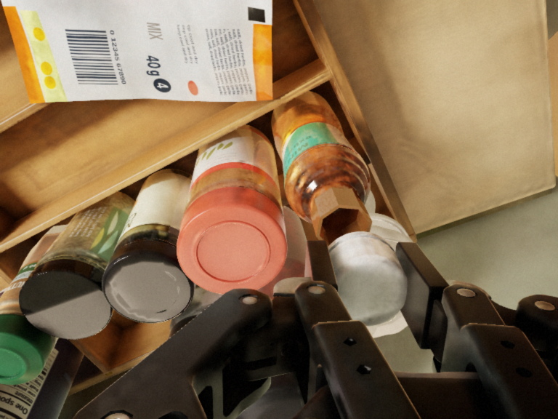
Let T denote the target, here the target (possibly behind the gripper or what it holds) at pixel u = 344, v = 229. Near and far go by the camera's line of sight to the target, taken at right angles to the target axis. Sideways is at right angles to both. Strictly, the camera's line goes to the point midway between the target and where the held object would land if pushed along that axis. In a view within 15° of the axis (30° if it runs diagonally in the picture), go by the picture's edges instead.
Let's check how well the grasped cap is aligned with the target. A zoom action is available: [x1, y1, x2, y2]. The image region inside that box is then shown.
[280, 180, 460, 360]
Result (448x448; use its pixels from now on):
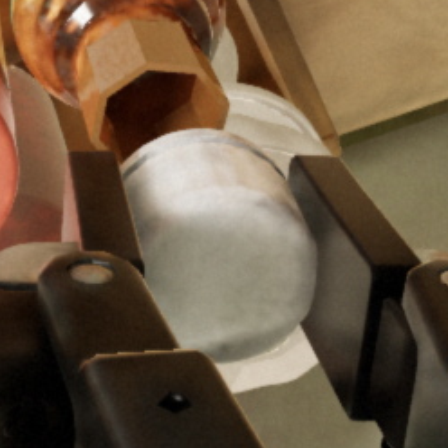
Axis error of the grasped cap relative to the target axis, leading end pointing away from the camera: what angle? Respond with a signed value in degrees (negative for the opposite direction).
12
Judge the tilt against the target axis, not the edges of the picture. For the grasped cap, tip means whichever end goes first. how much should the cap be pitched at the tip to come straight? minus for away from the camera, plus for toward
+12°
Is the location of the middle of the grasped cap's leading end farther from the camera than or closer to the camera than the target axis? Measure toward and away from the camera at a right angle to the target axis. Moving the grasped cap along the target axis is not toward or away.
farther
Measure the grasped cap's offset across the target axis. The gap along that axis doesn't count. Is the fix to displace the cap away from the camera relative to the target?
No
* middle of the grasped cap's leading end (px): (195, 217)
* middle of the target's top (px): (160, 122)
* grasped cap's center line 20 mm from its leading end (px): (220, 280)
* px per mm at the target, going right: 5.9
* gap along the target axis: 2.3 cm
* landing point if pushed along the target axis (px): (165, 139)
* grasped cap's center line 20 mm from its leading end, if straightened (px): (228, 303)
